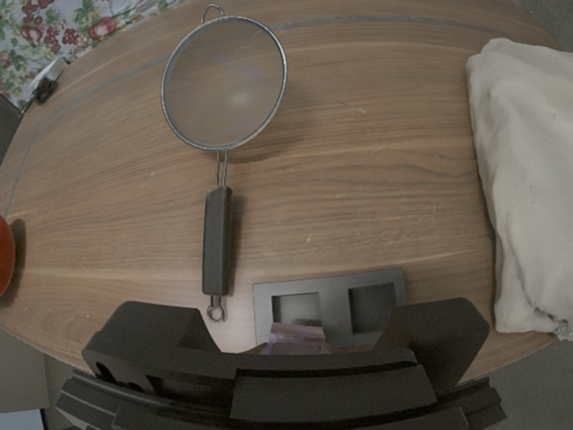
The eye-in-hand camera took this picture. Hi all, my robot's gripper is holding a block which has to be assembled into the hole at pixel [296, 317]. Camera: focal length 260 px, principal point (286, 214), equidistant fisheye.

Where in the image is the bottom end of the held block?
(293, 346)
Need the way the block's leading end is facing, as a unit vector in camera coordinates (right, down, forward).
[0.02, 0.08, 1.00]
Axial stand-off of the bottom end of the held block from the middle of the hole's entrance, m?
Hard to tell from nearly end-on: about 0.005 to 0.024 m. A look from the side would settle it.
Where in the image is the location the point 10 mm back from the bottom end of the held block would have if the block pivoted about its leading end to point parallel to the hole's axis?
(291, 349)
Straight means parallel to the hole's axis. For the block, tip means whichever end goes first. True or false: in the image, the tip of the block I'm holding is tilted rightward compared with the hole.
False
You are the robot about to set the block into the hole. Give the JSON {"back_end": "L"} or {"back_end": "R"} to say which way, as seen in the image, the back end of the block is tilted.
{"back_end": "R"}
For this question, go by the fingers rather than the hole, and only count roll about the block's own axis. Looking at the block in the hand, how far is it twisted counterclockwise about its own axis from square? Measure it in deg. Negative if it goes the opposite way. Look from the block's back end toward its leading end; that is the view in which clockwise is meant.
-7
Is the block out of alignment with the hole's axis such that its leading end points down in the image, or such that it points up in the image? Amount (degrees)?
Up, 16 degrees
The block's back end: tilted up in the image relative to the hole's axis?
No
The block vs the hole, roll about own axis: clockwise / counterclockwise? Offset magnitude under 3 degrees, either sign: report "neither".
Clockwise
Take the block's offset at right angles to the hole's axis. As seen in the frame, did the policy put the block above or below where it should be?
Below
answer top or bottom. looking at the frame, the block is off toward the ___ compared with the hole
bottom
